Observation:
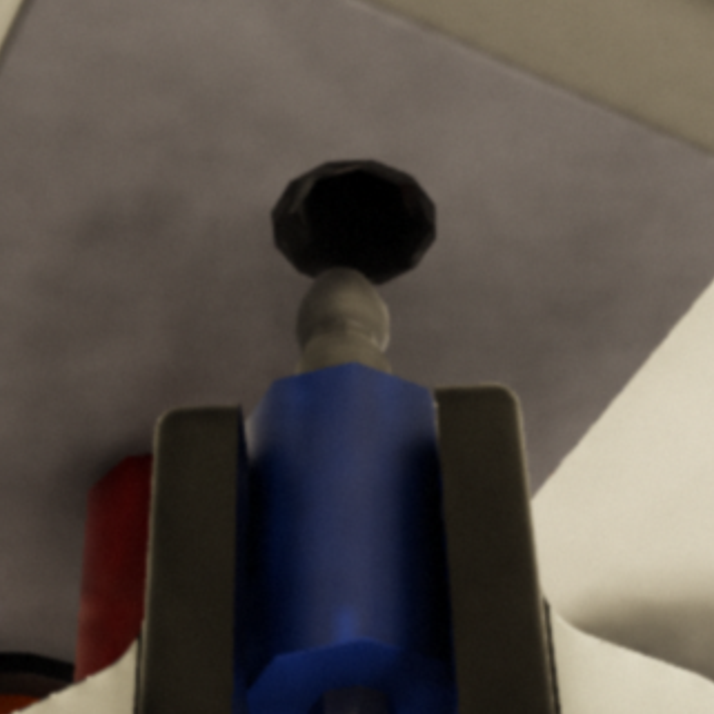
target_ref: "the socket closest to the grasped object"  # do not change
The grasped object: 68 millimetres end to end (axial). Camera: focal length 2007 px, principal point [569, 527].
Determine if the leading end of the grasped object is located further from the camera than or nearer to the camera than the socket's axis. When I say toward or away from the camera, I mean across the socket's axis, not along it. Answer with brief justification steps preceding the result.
Leading end at [341, 286], socket at [354, 225]
Gap along the axis ≈ 11.2 mm
Pushed straight in, it lands at [337, 205]
Its miss has a component of 20.6 px nearer to the camera
Scale that way ≈ 8.46 px/mm
Offset = 20.6 / 8.46 = 2.4 mm
Answer: nearer
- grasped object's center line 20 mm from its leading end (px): [345, 452]
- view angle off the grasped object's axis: 42°
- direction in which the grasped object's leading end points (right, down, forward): [-0.09, -0.75, 0.65]
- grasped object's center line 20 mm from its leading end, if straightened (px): [347, 451]
